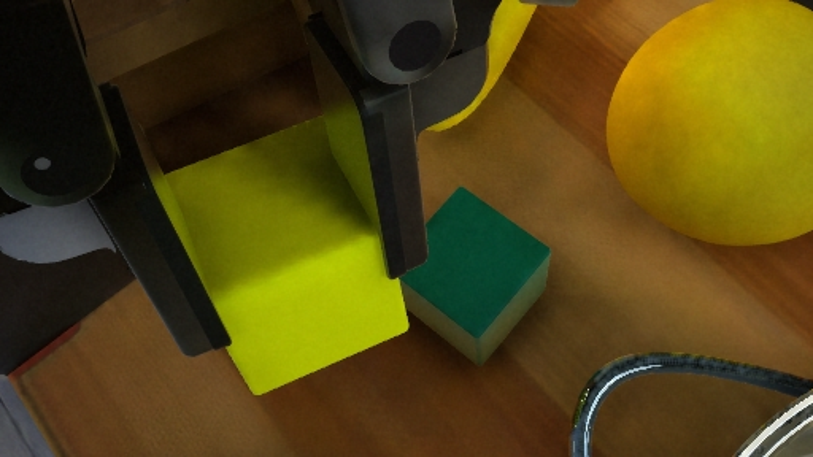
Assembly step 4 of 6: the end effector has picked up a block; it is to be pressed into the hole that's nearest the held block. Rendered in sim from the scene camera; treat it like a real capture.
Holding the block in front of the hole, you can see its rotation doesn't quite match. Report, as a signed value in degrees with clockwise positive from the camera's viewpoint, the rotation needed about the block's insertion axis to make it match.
-5 degrees

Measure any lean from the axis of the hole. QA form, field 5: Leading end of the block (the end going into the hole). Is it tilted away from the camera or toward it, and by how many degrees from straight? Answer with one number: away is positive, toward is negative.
13°

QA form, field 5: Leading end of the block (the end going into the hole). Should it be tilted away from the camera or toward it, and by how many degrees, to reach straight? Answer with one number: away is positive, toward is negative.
-13°

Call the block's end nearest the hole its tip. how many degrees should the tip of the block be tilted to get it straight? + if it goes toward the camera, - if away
+13°

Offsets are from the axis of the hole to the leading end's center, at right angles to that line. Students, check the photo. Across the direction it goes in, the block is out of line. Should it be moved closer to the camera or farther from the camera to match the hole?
Closer
